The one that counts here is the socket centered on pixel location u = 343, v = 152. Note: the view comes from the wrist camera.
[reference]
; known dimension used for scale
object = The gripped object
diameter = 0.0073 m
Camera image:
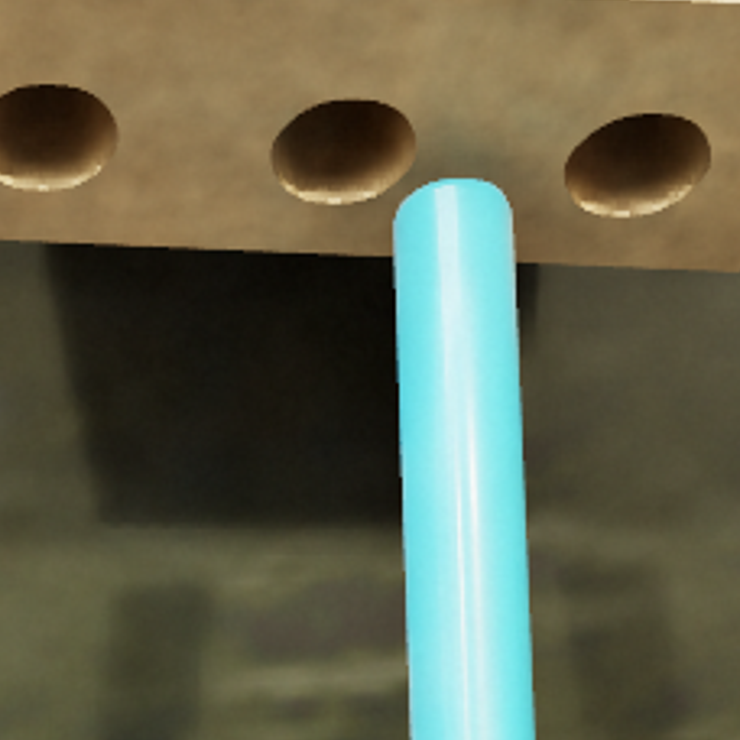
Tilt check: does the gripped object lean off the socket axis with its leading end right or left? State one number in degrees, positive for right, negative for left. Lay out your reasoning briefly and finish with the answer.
Leading end at (452, 205)
20 mm back along its center line: (463, 503)
If it were straight, that would be at (472, 483)
The difference has a component of 9.9 px left
At about 16.85 px/mm, that's 9.9 / 16.85 = 0.6 mm
Its back end leans asin(0.6 / 20) = 2° that way, so its leading end points right
Answer: 2
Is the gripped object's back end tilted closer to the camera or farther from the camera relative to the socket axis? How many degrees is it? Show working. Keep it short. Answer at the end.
Leading end at (452, 205)
20 mm back along its center line: (463, 503)
If it were straight, that would be at (472, 483)
The difference has a component of 20.2 px farther from the camera
At about 9.87 px/mm, that's 20.2 / 9.87 = 2.0 mm
Its back end leans asin(2.0 / 20) = 6° that way, so its leading end points closer to the camera
Answer: farther, 6 degrees
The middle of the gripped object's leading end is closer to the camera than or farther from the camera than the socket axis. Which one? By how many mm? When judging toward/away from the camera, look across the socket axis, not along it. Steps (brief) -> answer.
Leading end at (452, 205), socket at (343, 152)
Gap along the axis ≈ 2.2 mm
Pushed straight in, it lands at (449, 175)
Its miss has a component of 38.1 px farther from the camera
Scale that way ≈ 11.33 px/mm
Offset = 38.1 / 11.33 = 3.4 mm
Answer: farther, 3.4 mm
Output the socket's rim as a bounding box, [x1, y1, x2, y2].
[270, 98, 417, 203]
